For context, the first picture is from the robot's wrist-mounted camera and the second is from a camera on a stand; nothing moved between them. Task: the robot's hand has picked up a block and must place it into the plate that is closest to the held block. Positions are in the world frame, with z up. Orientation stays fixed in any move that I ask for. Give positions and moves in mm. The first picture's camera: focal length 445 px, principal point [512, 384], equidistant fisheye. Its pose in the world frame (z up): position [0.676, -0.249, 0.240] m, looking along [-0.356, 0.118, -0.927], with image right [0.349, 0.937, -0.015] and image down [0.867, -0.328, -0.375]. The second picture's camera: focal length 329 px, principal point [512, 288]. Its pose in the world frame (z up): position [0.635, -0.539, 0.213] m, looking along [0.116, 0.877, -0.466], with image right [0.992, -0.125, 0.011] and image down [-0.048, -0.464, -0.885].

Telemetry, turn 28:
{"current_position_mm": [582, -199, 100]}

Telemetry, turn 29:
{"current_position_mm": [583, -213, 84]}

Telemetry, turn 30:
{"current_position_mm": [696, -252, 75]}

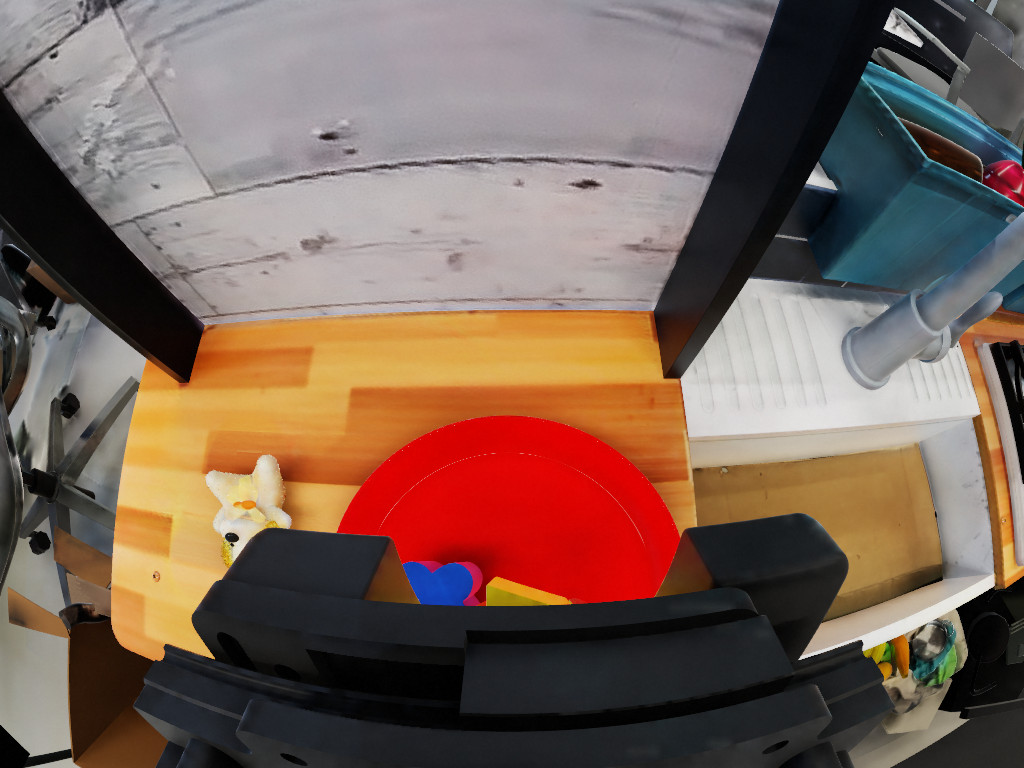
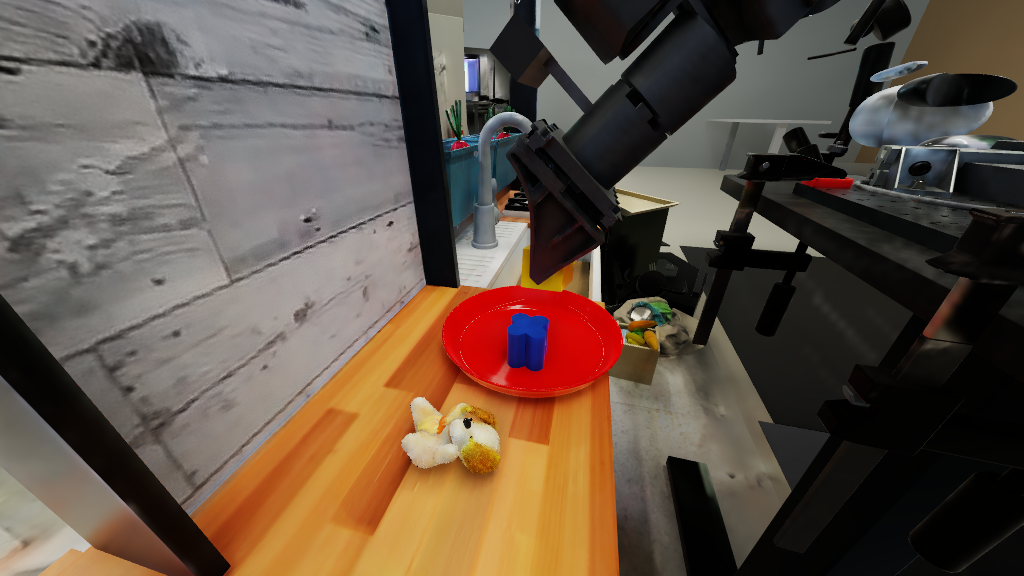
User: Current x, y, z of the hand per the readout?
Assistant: [696, -252, 75]
